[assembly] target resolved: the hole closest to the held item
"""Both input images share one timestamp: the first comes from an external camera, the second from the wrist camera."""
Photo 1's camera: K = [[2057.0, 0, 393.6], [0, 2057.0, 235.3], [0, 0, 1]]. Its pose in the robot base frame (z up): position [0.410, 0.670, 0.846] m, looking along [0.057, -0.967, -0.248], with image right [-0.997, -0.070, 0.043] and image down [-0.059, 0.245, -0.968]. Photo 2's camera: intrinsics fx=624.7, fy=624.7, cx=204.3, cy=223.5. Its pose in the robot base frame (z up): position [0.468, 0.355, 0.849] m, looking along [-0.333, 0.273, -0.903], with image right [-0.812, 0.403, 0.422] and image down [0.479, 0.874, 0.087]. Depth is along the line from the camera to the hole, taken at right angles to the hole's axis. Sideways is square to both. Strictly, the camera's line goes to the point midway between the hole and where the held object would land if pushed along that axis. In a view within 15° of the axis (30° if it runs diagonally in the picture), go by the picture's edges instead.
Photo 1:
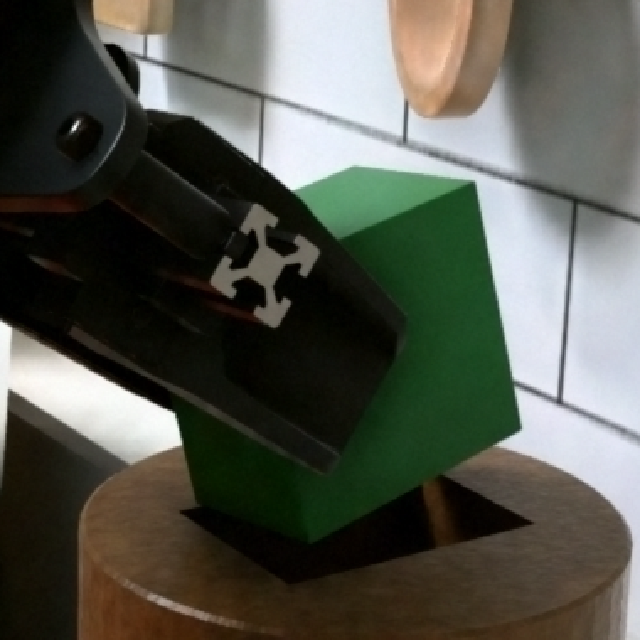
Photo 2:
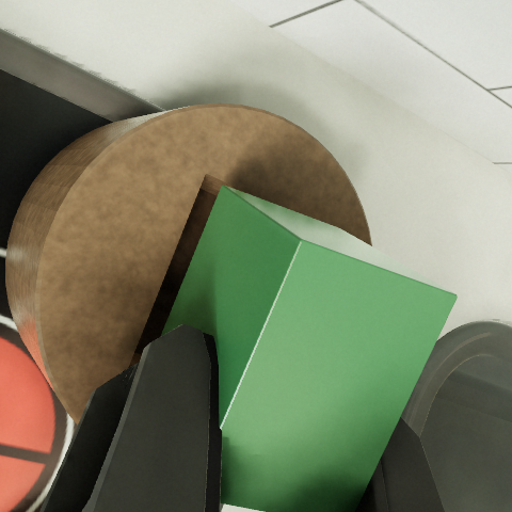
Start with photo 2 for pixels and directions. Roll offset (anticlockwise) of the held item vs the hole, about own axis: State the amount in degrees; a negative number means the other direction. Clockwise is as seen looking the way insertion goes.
+4
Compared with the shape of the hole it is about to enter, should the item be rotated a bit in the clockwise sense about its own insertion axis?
Yes
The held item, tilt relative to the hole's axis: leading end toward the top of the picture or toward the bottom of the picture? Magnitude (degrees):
up, 13°
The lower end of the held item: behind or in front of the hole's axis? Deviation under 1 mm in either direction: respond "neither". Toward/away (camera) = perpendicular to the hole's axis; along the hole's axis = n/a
neither
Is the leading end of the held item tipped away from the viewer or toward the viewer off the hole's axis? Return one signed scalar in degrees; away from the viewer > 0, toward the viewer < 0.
+6
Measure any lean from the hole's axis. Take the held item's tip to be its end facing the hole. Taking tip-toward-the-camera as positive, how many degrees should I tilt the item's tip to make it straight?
6 degrees
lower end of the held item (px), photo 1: (360, 466)
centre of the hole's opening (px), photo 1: (357, 517)
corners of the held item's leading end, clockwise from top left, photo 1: (195, 503), (403, 399), (523, 430), (310, 545)
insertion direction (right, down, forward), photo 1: [-0.04, 0.97, 0.25]
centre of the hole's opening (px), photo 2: (227, 293)
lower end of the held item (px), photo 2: (244, 298)
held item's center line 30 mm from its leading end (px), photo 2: (307, 372)
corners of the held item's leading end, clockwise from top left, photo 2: (221, 183), (340, 228), (264, 401), (145, 371)
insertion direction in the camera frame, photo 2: [-0.42, -0.09, 0.90]
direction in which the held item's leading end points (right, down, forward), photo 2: [-0.25, -0.25, 0.94]
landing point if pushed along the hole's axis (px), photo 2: (227, 291)
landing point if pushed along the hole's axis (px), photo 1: (358, 516)
